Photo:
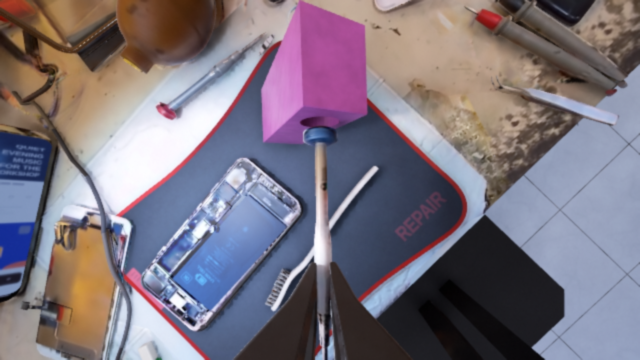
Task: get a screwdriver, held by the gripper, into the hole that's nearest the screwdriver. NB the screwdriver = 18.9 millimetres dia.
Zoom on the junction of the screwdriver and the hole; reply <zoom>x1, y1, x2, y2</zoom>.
<zoom>220, 70, 410, 260</zoom>
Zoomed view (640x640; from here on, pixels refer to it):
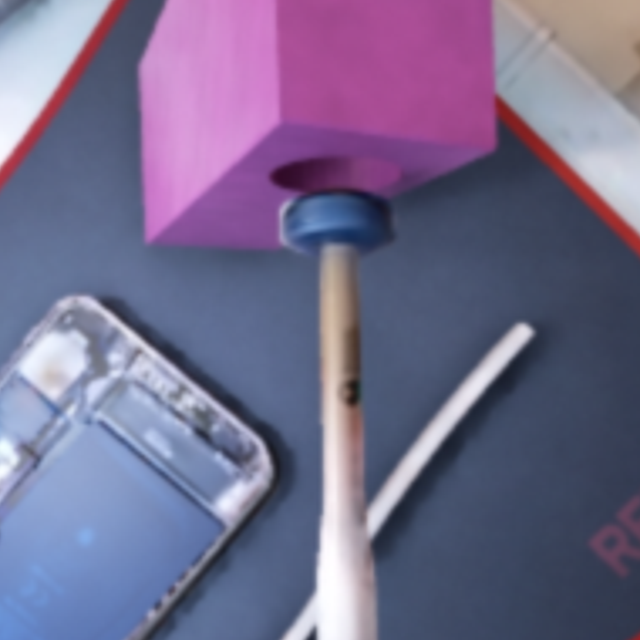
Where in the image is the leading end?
[337, 200]
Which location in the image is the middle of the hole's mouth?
[335, 176]
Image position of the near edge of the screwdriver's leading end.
[337, 179]
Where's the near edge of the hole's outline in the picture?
[335, 156]
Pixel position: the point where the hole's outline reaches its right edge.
[403, 174]
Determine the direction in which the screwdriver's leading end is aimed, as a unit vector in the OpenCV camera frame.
[-0.01, -0.99, 0.11]
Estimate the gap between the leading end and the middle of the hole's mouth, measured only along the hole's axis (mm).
4.7
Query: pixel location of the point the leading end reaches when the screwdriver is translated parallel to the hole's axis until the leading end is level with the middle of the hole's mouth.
[337, 171]
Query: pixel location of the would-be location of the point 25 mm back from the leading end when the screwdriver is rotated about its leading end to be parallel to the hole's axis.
[342, 354]
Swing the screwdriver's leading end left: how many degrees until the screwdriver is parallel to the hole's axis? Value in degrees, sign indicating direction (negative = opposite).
1
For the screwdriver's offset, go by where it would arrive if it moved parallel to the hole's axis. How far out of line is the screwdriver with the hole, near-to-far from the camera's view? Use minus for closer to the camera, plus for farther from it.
-3.1 mm
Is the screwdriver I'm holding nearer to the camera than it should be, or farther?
It's nearer than it should be.
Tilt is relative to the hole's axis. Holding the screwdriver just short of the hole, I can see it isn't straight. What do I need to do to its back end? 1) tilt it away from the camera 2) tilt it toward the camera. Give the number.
1
